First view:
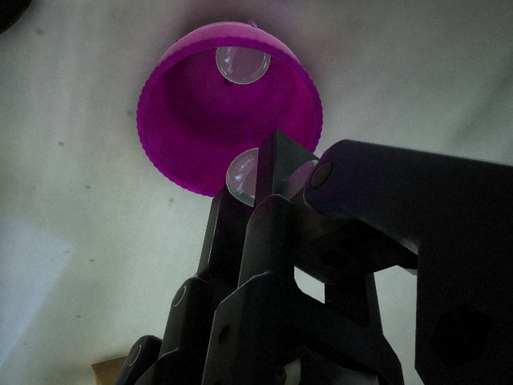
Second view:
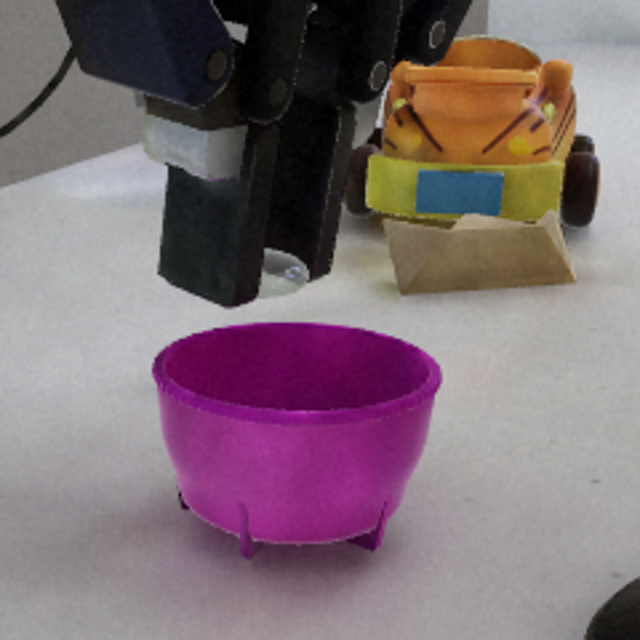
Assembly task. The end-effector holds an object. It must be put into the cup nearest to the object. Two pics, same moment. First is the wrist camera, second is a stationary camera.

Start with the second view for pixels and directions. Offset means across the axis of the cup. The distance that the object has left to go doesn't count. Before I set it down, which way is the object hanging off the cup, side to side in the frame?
Left

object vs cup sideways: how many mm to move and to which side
8 mm, right

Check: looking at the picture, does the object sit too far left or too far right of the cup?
Too far left

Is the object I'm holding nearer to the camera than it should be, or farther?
It's farther than it should be.
